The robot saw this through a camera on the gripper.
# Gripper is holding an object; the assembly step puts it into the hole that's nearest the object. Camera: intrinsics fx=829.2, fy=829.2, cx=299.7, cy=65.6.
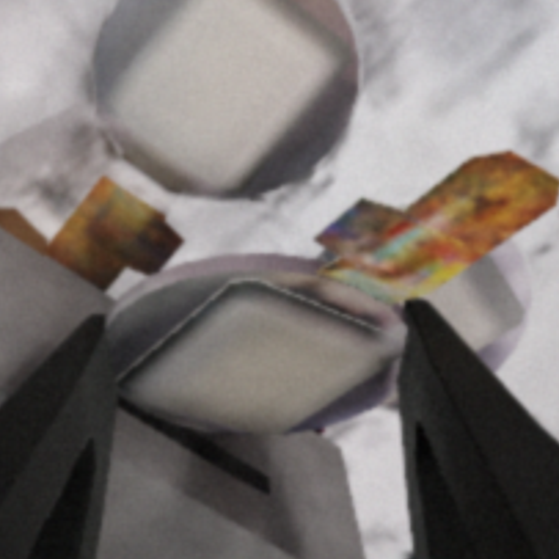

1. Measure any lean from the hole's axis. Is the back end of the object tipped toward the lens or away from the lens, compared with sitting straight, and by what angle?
Toward the lens, 24°
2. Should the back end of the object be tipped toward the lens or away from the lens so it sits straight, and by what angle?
Away from the lens, 24°
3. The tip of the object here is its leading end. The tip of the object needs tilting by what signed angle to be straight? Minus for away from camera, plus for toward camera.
+24°
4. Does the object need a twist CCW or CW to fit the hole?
It needs an 11° twist CW.
